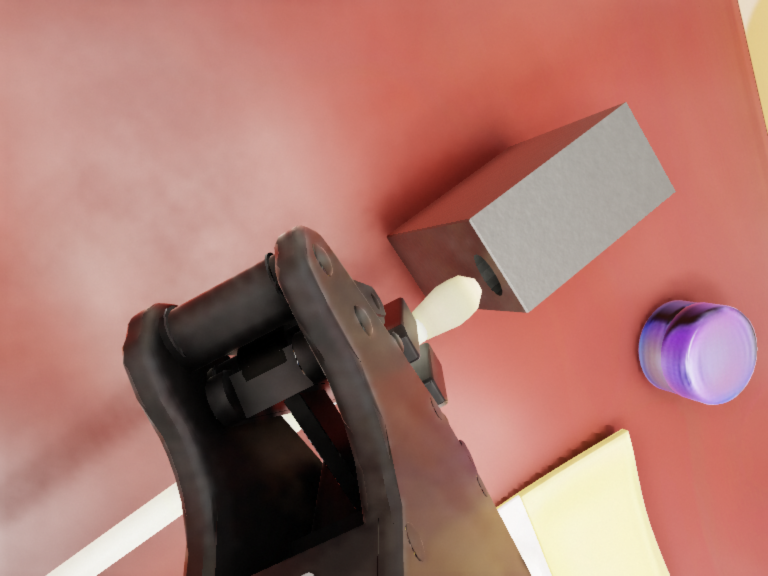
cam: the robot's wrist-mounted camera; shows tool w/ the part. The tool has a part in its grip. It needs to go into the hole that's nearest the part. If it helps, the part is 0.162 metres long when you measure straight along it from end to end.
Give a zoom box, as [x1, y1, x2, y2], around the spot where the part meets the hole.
[420, 230, 530, 340]
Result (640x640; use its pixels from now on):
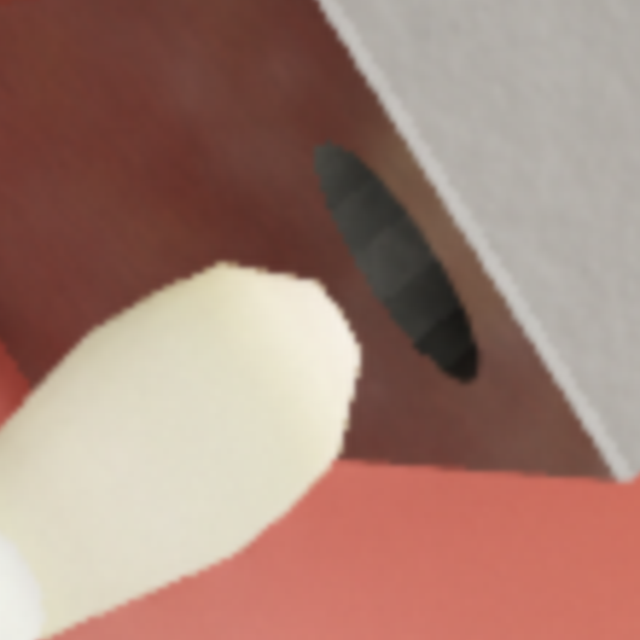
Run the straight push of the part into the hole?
Not yet. Swing the part's back end 2.5° down in the image and 3.4° toward the camera, pivoting on its leading end. Then guide it straight in.
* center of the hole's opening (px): (397, 263)
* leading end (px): (333, 321)
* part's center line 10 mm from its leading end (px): (142, 458)
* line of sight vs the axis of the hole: 67.3°
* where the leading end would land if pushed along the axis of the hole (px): (400, 269)
